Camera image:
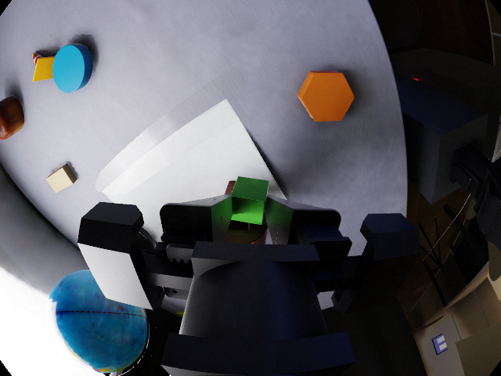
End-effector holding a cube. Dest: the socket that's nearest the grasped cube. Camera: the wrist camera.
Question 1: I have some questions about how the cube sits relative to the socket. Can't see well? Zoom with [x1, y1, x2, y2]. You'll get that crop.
[200, 170, 310, 280]
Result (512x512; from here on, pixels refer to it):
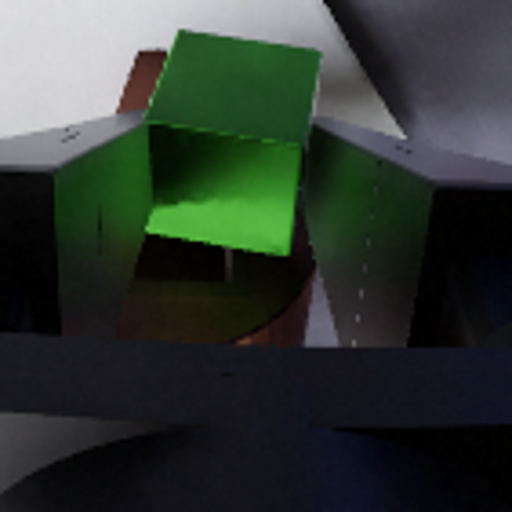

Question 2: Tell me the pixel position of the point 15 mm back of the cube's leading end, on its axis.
[233, 134]

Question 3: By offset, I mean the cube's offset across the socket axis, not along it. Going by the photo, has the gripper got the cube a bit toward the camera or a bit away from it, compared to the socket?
A bit away from the camera, 2.7 mm.

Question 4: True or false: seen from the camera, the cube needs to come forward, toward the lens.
True

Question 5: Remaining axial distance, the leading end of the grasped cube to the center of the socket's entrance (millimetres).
5.5 mm

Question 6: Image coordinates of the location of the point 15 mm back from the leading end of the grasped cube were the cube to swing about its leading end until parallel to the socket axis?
[233, 132]

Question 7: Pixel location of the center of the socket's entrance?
[153, 222]

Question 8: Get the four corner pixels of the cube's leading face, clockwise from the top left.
[176, 136], [308, 157], [290, 258], [143, 233]

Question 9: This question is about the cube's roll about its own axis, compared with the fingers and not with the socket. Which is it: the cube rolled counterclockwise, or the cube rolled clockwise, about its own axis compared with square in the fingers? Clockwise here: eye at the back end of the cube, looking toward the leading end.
clockwise

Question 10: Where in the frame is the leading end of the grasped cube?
[229, 194]

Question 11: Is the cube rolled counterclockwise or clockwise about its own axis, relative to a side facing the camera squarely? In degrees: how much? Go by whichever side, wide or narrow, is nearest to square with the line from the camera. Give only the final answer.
8° clockwise

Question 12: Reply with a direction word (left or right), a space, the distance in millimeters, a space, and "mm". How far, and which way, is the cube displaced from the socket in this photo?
right 14.3 mm

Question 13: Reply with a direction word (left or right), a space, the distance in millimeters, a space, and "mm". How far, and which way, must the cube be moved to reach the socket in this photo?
left 14.3 mm

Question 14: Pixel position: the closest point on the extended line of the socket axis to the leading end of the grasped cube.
[153, 201]

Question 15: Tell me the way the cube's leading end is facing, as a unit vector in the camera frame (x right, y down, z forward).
[-0.05, 0.77, 0.63]

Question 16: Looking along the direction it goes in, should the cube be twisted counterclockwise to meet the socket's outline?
Yes.

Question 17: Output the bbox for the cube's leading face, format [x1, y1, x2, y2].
[143, 136, 308, 258]
